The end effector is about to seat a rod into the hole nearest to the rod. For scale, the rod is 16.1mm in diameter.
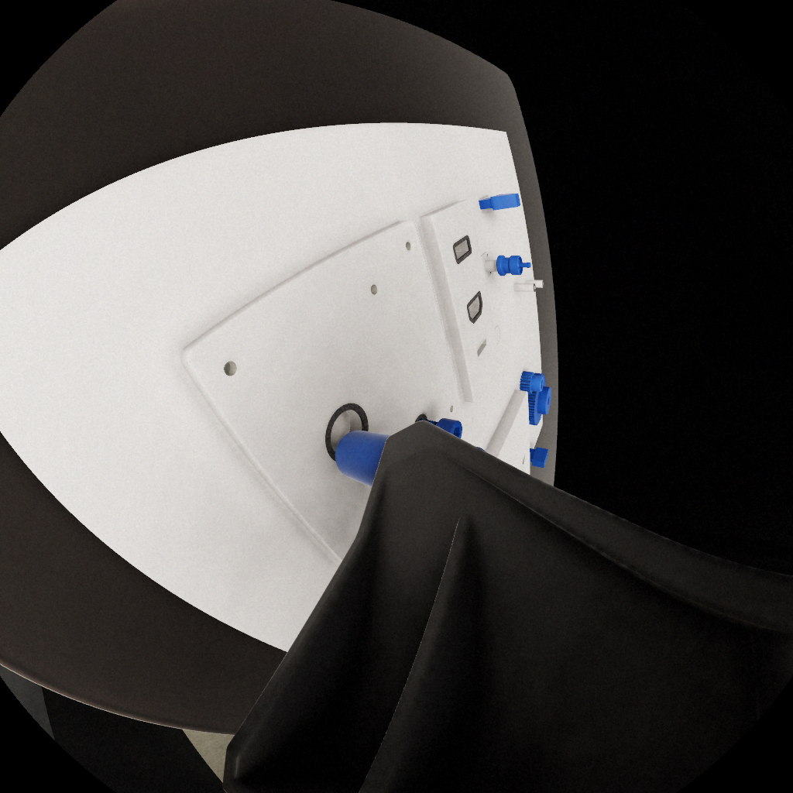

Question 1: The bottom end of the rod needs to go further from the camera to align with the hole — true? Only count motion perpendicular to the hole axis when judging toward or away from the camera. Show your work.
Leading end at (356, 454), hole at (348, 433)
Gap along the axis ≈ 9.7 mm
Pushed straight in, it lands at (336, 447)
Its miss has a component of 7.1 px nearer to the camera
Scale that way ≈ 1.93 px/mm
Offset = 7.1 / 1.93 = 3.7 mm
Final answer: Yes
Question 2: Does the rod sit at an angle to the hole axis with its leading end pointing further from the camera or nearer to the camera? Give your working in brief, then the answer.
Leading end at (356, 454)
10 mm back along its center line: (372, 459)
If it were straight, that would be at (380, 462)
The difference has a component of 6.6 px nearer to the camera
At about 1.93 px/mm, that's 6.6 / 1.93 = 3.4 mm
Its rear end leans asin(3.4 / 10) = 20° that way, so its leading end points further from the camera
Final answer: Further
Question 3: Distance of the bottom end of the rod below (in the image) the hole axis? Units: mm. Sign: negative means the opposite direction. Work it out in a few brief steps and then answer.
Leading end at (356, 454), hole at (348, 433)
Gap along the axis ≈ 9.7 mm
Pushed straight in, it lands at (336, 447)
Its miss has a component of 17.0 px toward the bottom of the picture
Scale that way ≈ 2.84 px/mm
Offset = 17.0 / 2.84 = 6.0 mm
Final answer: 6.0
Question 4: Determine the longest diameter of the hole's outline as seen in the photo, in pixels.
48 px
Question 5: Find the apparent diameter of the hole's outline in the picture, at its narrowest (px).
32 px
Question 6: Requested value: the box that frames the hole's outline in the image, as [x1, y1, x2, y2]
[330, 409, 364, 456]
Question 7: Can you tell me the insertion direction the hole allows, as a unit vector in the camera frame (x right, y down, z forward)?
[-0.80, -0.13, 0.58]
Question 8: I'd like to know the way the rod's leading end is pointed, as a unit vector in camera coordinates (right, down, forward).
[-0.58, 0.01, 0.81]
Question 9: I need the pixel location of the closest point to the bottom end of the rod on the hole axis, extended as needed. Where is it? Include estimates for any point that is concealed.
(368, 439)
